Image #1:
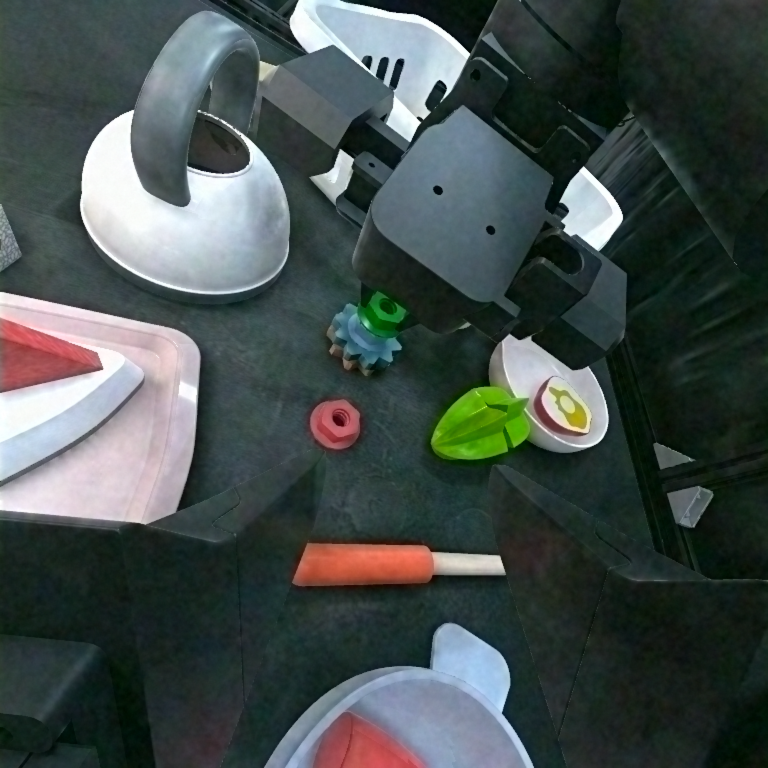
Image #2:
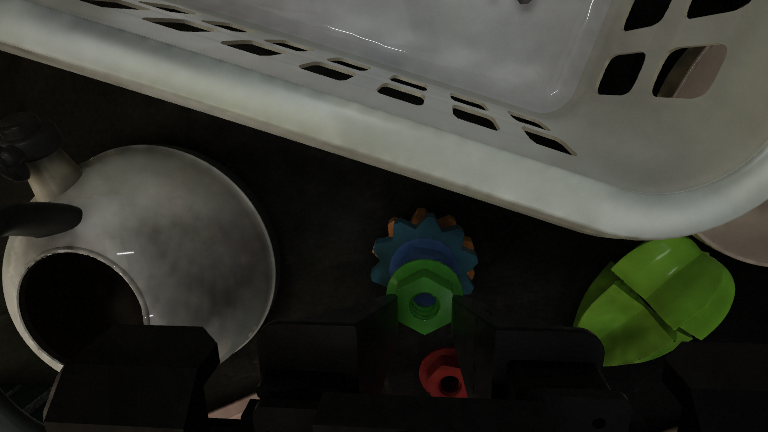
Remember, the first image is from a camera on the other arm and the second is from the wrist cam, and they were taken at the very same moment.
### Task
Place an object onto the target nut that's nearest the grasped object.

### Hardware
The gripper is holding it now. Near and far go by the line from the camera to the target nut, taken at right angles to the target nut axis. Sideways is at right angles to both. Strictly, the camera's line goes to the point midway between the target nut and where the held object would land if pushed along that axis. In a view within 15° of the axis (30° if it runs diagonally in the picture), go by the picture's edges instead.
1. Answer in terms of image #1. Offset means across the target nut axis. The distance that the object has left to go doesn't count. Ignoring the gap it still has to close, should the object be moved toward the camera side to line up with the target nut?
No

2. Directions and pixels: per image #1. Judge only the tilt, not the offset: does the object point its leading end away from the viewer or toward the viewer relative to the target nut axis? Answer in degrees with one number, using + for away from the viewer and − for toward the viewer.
1

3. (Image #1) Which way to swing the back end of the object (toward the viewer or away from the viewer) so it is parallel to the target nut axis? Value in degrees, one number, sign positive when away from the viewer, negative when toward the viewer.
1
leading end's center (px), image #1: [380, 317]
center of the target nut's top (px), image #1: [376, 322]
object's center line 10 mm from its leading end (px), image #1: [386, 308]
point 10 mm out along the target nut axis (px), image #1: [382, 313]
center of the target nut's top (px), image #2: [423, 280]
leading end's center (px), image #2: [424, 293]
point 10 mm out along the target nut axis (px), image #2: [424, 288]
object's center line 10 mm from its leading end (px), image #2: [424, 303]
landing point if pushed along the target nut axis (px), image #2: [424, 285]
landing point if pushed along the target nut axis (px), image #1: [375, 324]

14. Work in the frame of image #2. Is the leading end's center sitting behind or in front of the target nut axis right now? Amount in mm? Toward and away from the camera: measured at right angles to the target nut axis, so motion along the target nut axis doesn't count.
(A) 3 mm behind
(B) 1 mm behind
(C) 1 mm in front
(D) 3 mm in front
A

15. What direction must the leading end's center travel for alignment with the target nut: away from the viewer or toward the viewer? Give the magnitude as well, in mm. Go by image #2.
toward, 3 mm
